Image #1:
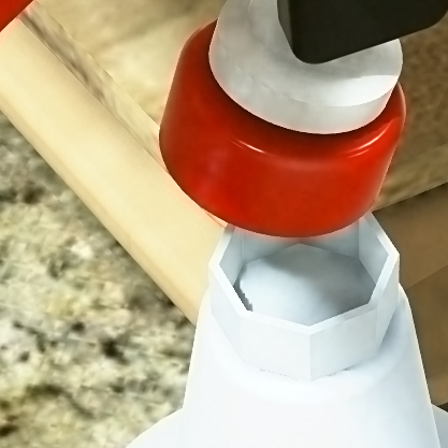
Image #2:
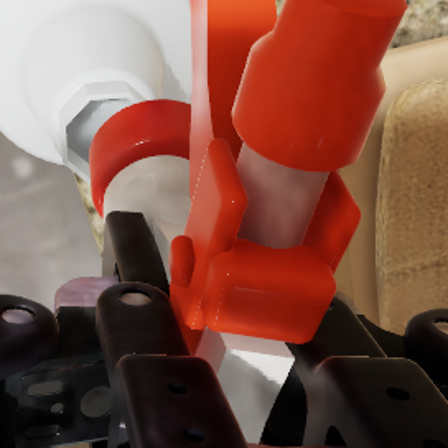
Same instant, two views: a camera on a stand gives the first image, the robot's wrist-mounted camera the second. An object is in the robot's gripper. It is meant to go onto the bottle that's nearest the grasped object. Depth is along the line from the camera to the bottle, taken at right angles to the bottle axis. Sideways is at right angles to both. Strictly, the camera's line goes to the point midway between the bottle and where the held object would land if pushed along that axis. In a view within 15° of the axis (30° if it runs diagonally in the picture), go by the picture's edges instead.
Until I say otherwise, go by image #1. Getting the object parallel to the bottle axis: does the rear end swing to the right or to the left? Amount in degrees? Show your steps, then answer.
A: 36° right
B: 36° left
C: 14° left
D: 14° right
Leading end at [271, 153]
10 mm back along its center line: [287, 104]
If it were straight, that would be at [269, 106]
The difference has a component of 17.6 px to the right
At about 7.1 px/mm, that's 17.6 / 7.1 = 2.5 mm
Its rear end leans asin(2.5 / 10) = 14° that way, so its leading end points to the left
Answer: C
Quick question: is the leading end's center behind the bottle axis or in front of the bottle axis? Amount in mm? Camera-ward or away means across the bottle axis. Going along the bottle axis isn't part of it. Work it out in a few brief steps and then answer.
Image #1: leading end at [271, 153], bottle at [303, 259]
Image #2: leading end at [155, 155], bottle at [110, 140]
Let g be the gap along the axis, d the offset away from image #1's camera, and s the offset to the right in image #1
s ≈ -4.3 mm
In image #1 it looks 15.4 mm out along the axis: 0.63 g + 0.78 d + 0.01 s = 15.4
In image #2 it looks 9.8 mm across the axis (right is positive): 0.8 d - 0.61 s = 9.8
Solving: g = 13.4 mm, d = 9.0 mm
Answer: behind, 9.0 mm
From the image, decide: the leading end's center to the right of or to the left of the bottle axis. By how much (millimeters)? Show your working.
Leading end at [271, 153], bottle at [303, 259]
Gap along the axis ≈ 13.3 mm
Pushed straight on, it lands at [272, 212]
Its miss has a component of 29.5 px to the left
Scale that way ≈ 6.84 px/mm
Offset = 29.5 / 6.84 = 4.3 mm
Answer: left, 4.3 mm
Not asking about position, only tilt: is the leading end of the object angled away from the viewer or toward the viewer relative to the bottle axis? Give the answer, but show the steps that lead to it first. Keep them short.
Leading end at [271, 153]
10 mm back along its center line: [287, 104]
If it were straight, that would be at [269, 106]
The difference has a component of 3.8 px away from the viewer
At about 5.27 px/mm, that's 3.8 / 5.27 = 0.7 mm
Its rear end leans asin(0.7 / 10) = 4° that way, so its leading end points toward the viewer
Answer: toward
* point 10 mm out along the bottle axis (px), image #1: [302, 215]
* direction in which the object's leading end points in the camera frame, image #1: [-0.17, 0.66, 0.74]
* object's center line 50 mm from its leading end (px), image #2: [182, 305]
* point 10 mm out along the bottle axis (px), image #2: [114, 154]
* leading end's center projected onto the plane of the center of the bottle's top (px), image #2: [148, 137]
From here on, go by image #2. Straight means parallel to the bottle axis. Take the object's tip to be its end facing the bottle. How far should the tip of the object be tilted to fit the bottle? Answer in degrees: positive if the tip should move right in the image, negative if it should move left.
-6°
